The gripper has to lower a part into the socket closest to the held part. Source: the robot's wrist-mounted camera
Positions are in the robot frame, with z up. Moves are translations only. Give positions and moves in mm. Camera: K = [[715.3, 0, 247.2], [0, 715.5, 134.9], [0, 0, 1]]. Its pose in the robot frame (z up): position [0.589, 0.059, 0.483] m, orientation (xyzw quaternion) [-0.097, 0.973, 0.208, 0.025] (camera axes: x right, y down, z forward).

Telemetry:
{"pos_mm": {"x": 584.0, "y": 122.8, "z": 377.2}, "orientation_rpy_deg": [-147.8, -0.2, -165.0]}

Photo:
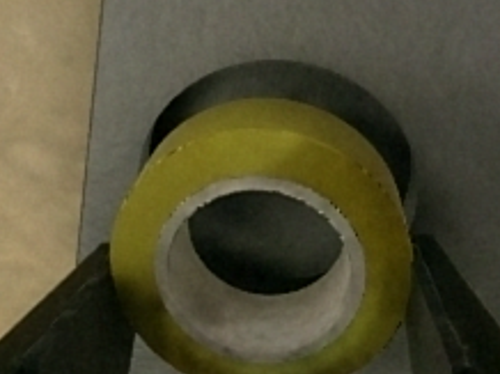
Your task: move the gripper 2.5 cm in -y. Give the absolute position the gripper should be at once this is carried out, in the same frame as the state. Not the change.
{"x": 584.0, "y": 97.8, "z": 377.2}
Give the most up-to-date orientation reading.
[-147.8, -0.2, -165.0]
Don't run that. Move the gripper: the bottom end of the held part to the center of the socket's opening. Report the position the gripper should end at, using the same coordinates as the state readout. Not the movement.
{"x": 583.3, "y": 120.3, "z": 369.0}
